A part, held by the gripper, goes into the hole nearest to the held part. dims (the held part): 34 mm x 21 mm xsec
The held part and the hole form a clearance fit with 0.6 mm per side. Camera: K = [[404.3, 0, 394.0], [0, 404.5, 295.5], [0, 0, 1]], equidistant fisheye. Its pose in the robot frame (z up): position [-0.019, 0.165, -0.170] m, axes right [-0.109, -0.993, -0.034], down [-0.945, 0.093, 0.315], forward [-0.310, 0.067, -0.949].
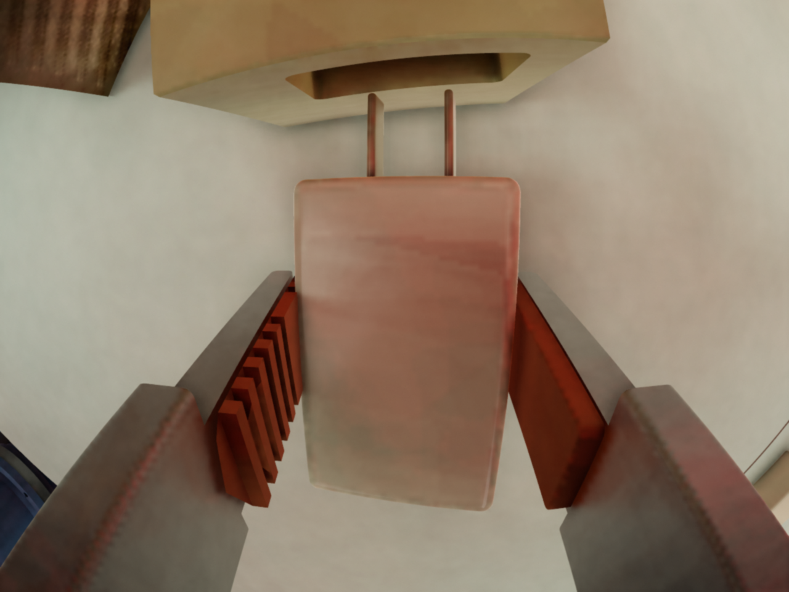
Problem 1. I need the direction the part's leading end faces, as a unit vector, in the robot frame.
[0.98, -0.11, -0.14]
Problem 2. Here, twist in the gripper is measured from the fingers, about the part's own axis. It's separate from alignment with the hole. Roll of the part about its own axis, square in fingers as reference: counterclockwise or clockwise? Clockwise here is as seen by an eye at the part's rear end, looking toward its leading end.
Counterclockwise
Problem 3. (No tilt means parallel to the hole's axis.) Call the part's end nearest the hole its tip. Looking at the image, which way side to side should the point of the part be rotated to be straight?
Left
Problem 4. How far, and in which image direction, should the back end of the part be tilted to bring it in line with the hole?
6° to the right
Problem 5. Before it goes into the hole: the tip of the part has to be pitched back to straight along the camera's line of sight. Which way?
Toward the lens
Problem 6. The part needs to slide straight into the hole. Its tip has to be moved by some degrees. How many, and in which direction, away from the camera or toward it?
8 degrees, toward the camera.
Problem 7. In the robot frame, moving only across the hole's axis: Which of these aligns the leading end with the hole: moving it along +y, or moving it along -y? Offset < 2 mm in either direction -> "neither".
neither
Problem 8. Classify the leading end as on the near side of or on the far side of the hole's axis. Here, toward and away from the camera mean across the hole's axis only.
Far side
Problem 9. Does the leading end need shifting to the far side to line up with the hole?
No
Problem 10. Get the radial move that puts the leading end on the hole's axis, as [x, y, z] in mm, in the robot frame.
[0.0, 0.4, 2.9]
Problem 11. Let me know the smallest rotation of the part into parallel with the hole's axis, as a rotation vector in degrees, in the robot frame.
[0, -8, 6]
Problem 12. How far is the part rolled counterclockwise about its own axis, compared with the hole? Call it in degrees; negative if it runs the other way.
10
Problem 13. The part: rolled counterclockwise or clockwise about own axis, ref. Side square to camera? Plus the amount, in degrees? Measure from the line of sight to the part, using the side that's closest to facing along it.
Counterclockwise, 10°
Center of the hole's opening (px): x=408, y=75
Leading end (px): x=412, y=95
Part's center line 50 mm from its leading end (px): x=409, y=383
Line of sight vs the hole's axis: 77°
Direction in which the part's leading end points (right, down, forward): [0.01, -0.98, -0.18]
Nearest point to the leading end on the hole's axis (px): x=410, y=92
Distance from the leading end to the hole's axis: 2.9 mm
